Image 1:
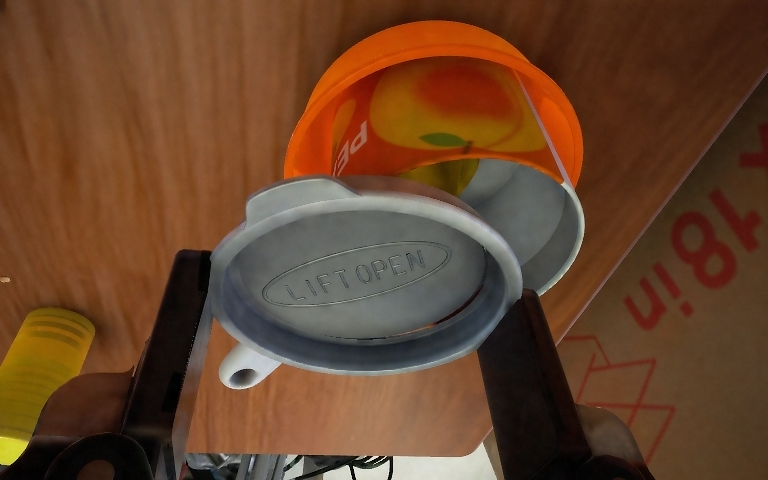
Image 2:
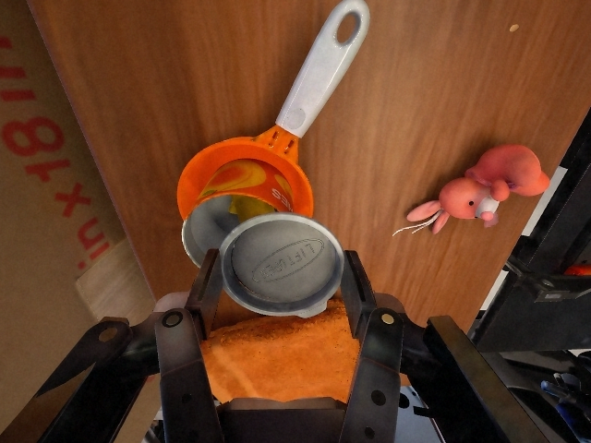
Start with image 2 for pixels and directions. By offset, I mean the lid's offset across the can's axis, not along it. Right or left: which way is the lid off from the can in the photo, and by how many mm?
Right, 24.6 mm
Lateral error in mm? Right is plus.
24.6 mm
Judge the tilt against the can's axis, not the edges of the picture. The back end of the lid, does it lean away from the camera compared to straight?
No
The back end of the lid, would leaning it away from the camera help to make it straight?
Yes
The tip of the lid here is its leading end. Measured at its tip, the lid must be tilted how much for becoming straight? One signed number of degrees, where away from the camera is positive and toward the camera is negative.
-3.7°
